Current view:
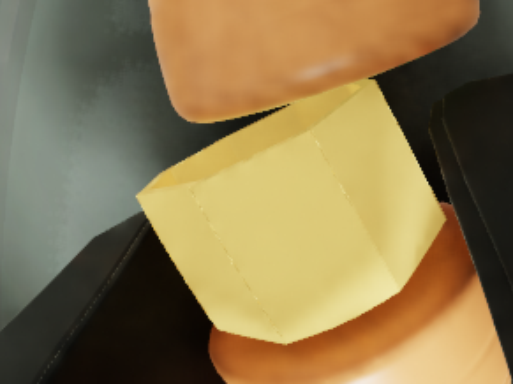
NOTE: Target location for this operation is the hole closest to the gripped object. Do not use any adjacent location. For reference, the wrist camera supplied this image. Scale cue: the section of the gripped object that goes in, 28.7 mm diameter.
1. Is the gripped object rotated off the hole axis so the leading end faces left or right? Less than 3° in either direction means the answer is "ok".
Left
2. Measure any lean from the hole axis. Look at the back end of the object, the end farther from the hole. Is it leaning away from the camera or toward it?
Away
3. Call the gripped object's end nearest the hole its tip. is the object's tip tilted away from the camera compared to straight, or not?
no
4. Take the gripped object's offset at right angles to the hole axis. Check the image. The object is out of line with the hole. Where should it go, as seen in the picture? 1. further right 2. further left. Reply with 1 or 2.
1
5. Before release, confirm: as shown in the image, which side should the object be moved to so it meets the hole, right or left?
Right
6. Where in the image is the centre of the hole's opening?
(334, 79)
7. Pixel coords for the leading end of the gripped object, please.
(254, 134)
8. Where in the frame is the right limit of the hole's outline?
(453, 34)
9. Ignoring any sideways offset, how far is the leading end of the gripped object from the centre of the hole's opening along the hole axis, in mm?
3 mm
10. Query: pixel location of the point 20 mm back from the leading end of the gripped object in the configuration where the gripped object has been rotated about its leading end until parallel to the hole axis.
(305, 281)
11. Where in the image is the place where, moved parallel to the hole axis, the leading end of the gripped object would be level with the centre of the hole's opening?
(246, 107)
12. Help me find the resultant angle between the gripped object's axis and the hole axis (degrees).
10
